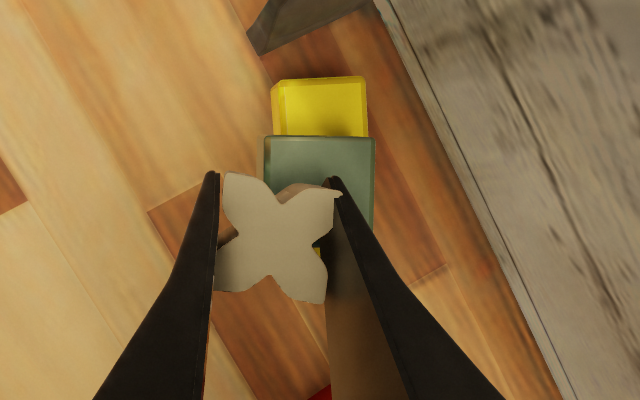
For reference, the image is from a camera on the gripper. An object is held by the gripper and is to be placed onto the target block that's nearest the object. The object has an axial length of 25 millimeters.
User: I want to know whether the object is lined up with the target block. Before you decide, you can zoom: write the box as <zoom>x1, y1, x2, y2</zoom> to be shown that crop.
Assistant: <zoom>110, 50, 460, 400</zoom>
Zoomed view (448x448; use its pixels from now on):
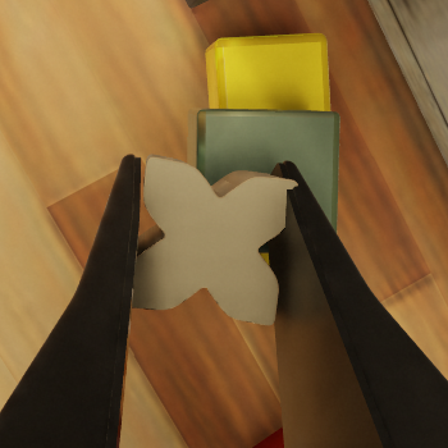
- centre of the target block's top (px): (269, 183)
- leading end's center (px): (200, 225)
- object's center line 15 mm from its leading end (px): (207, 235)
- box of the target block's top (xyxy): [196, 109, 342, 255]
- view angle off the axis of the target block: 12 degrees
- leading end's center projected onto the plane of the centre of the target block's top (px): (199, 222)
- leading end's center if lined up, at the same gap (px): (273, 185)
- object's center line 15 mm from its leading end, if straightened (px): (207, 239)

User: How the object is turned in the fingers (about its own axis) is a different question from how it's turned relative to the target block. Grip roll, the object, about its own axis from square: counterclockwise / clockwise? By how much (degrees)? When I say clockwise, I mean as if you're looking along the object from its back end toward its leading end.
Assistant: 7 degrees clockwise

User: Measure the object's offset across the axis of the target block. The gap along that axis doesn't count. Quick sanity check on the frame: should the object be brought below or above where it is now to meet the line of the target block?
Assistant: Above

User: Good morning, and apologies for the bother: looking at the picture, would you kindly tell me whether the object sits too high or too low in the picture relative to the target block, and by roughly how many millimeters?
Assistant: Too low, by 7.7 mm

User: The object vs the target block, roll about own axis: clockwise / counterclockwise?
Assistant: clockwise

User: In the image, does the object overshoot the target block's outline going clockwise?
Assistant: Yes.

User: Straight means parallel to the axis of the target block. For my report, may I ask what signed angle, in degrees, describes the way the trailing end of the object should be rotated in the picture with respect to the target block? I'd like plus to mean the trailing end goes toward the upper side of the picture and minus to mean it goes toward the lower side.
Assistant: -3°

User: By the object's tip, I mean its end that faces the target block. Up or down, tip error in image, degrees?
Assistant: Down 3°

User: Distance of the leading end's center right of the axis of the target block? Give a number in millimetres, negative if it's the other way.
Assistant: -14.6

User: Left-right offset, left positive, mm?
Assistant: 14.6 mm
